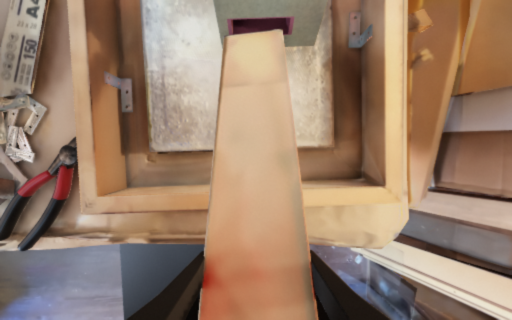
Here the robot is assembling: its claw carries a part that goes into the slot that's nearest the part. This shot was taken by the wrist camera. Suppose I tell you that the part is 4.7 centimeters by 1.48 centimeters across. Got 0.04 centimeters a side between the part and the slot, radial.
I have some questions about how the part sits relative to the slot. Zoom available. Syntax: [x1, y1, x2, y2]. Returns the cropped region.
[150, 0, 400, 250]
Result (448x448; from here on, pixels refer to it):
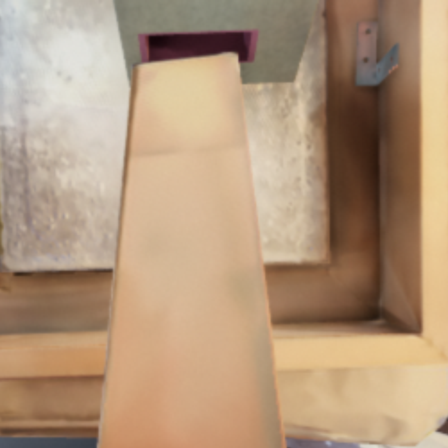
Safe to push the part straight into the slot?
No. Swing the part's back end 15 degrees to the far side, pivoting on its leading end. Roll it 5 degrees clockwise, as seen from its back end. Shift the part 6.3 mm right and 1.5 mm to the near side. Then slide it straight in.
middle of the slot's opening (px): [198, 48]
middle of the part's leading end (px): [185, 72]
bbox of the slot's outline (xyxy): [144, 31, 252, 64]
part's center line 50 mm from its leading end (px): [188, 144]
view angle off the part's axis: 30 degrees
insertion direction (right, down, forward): [-0.04, -0.95, 0.30]
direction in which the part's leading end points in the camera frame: [-0.03, -0.84, 0.54]
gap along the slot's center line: 12.2 mm
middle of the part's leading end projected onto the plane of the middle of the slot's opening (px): [184, 52]
